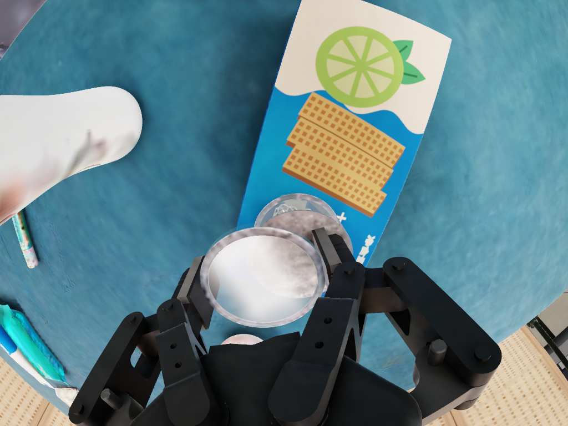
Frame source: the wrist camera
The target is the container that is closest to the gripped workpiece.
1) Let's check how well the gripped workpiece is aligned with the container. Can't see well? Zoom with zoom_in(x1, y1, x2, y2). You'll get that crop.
zoom_in(120, 130, 410, 420)
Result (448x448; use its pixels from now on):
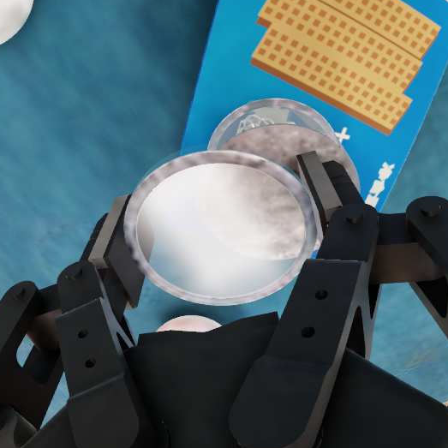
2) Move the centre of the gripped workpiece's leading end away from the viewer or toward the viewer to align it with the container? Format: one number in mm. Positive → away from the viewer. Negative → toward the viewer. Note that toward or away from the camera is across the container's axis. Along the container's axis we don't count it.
-0.5
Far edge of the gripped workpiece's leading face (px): [225, 293]
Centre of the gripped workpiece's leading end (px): [220, 227]
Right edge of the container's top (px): [359, 195]
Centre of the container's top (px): [278, 199]
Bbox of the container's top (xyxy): [195, 122, 359, 261]
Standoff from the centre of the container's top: 15.4 mm
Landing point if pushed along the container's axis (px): [222, 201]
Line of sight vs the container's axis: 33 deg
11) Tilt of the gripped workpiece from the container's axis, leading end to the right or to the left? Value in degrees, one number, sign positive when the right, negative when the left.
-3
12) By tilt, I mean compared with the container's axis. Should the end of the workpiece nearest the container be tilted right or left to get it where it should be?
right
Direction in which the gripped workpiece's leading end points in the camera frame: [-0.07, -0.38, 0.92]
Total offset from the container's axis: 19.7 mm
